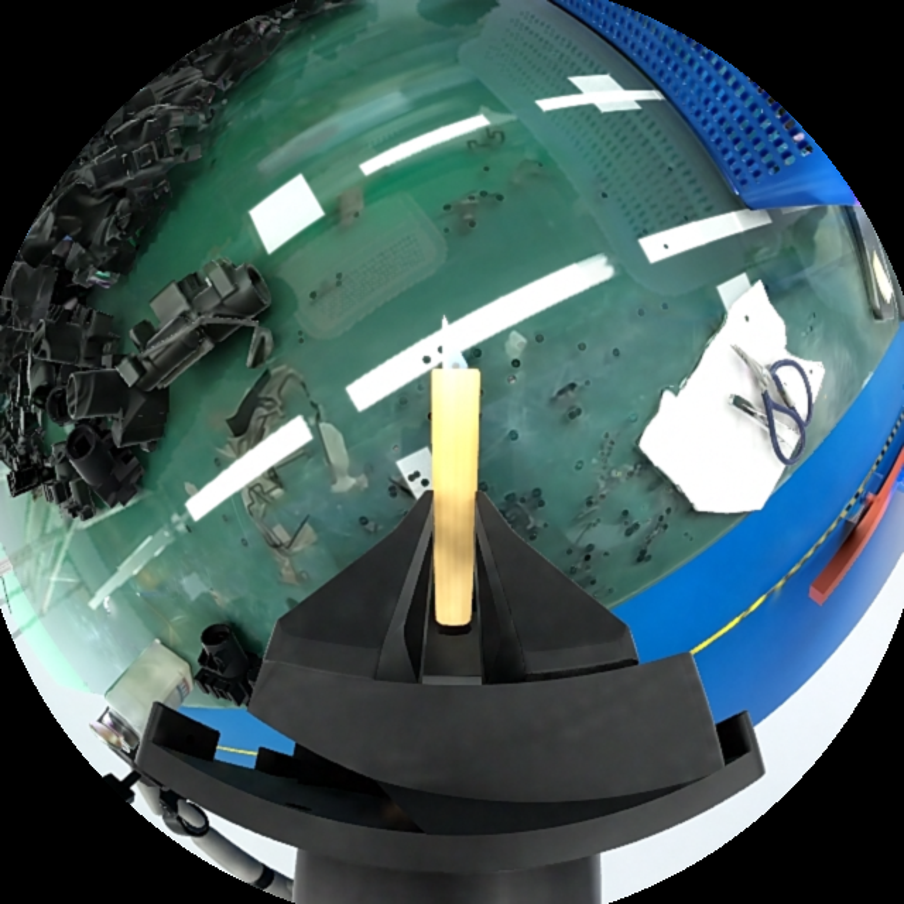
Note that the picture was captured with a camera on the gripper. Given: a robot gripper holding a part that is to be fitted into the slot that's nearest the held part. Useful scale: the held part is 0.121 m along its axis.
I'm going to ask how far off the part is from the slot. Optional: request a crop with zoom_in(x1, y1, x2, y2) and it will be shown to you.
zoom_in(360, 530, 510, 680)
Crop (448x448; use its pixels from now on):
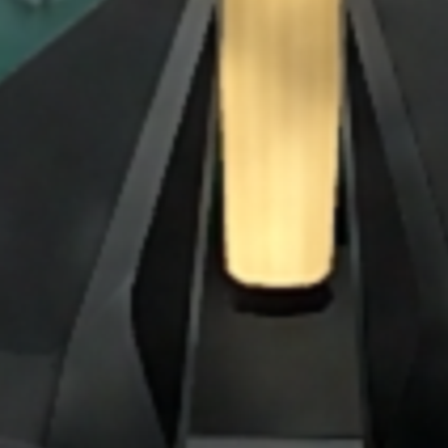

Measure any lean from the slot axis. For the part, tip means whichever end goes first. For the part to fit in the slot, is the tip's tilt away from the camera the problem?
No

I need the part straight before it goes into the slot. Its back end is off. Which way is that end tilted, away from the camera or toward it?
Away from the camera.

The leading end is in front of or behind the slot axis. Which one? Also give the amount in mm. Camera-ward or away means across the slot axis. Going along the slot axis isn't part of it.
2.2 mm behind

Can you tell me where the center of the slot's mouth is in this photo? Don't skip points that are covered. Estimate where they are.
(279, 295)

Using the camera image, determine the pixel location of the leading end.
(278, 274)

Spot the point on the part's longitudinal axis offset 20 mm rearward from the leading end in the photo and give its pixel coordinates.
(280, 170)

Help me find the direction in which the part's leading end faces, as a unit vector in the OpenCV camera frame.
[-0.01, 0.96, 0.26]

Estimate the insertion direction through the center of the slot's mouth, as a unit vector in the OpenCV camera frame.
[0.02, 0.85, 0.52]

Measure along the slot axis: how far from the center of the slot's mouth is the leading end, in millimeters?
2.6 mm

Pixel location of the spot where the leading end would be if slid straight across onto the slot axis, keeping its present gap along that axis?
(278, 287)

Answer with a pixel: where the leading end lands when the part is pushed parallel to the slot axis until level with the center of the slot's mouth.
(279, 282)
